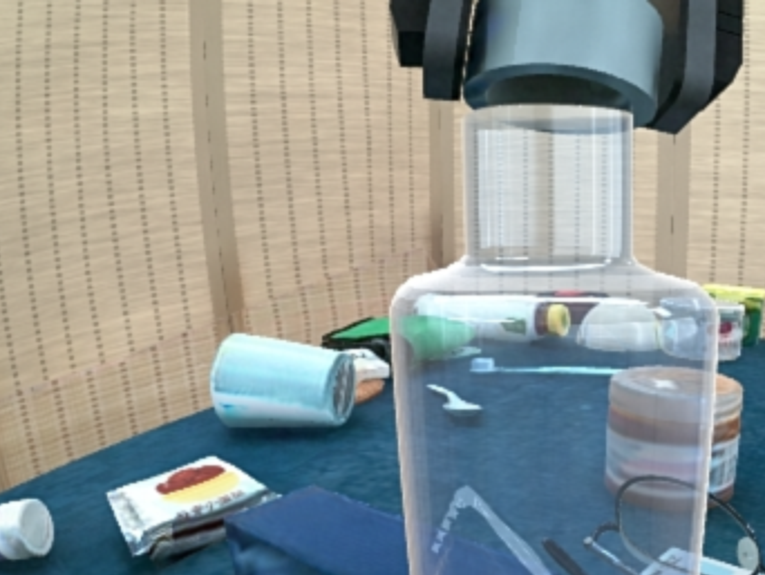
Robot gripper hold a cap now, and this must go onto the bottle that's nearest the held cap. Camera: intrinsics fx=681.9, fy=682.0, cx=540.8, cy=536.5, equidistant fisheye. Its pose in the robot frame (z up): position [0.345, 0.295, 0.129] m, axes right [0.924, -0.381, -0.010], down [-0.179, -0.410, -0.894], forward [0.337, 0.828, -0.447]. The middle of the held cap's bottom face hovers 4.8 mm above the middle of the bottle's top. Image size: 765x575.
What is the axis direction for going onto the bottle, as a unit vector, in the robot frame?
[0.00, 0.00, -1.00]

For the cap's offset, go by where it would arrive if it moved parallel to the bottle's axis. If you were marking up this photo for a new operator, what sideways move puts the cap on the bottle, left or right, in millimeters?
Left, 2.2 mm

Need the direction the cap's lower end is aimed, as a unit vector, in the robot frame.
[-0.18, -0.14, -0.97]

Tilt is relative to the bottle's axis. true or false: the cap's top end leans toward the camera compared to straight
false

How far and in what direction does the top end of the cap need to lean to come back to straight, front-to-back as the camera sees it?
11.8° toward the camera

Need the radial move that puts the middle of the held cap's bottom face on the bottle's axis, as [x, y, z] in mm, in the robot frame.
[-7.9, -12.5, 0.0]

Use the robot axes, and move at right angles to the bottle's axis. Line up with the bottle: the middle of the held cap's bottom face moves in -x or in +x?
-x

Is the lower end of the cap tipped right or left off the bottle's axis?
Left

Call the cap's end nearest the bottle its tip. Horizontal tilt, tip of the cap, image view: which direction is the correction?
Right

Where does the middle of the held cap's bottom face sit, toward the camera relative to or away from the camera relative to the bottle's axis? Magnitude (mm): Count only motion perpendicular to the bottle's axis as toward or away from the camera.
Hard to tell from this view: probably between 6.0 mm away and 17.0 mm away. A closer look or another angle would help.
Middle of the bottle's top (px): (544, 117)
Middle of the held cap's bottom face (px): (558, 103)
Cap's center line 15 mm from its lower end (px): (567, 31)
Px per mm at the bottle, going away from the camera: 0.9
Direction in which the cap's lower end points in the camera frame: [-0.11, 0.96, 0.26]
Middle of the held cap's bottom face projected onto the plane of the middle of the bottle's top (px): (558, 129)
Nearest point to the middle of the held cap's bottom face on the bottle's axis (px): (544, 88)
